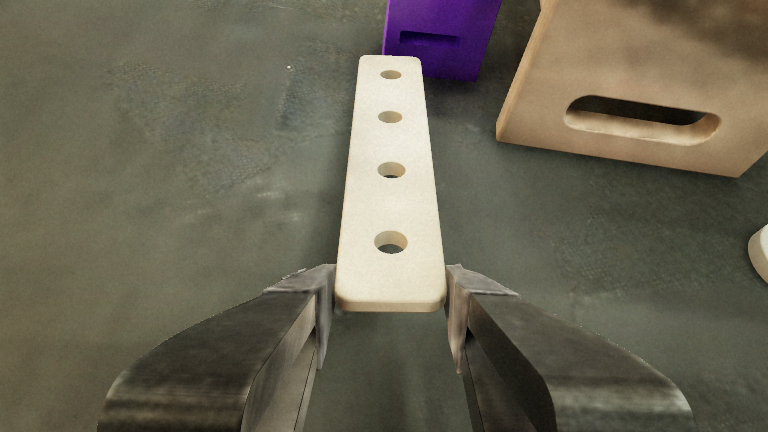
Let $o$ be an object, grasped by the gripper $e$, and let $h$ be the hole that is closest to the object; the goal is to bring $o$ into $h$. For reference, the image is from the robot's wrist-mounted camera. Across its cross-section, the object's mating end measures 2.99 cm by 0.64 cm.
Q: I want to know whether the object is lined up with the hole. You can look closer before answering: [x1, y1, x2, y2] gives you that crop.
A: [280, 0, 620, 340]
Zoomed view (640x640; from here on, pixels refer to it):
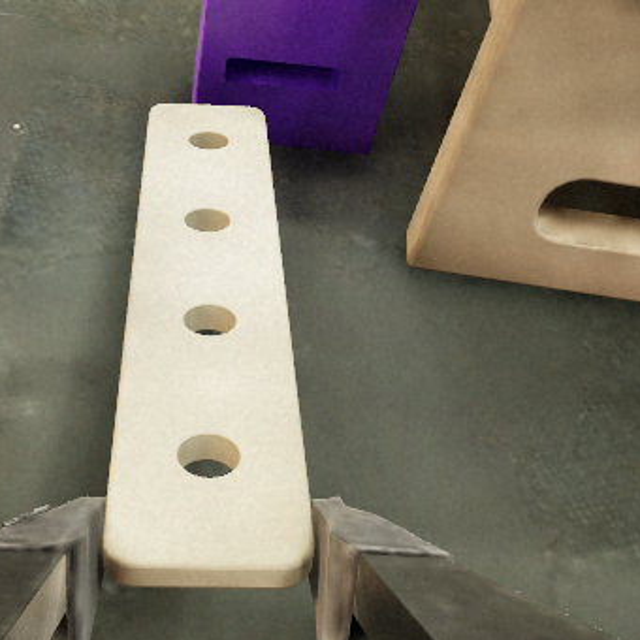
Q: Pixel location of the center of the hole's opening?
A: [282, 74]
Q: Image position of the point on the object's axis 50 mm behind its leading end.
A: [205, 211]
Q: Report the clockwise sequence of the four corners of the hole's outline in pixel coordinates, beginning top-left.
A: [227, 56], [341, 68], [335, 92], [223, 80]
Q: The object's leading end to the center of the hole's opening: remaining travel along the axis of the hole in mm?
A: 17 mm
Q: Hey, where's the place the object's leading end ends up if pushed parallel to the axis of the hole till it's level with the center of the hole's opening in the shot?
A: [206, 75]
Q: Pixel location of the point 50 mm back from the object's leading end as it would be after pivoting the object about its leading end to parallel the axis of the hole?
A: [201, 253]
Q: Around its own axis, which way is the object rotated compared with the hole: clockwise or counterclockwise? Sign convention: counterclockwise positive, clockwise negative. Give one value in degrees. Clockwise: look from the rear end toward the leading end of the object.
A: 4
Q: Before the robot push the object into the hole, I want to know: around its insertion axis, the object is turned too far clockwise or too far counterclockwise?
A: Too far counterclockwise
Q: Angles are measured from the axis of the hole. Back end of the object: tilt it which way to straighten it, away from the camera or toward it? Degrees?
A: Away from the camera, 14°
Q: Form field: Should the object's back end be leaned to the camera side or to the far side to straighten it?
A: The back end should be leaned 14° to the far side.
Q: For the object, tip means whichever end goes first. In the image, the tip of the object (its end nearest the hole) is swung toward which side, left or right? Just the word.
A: left
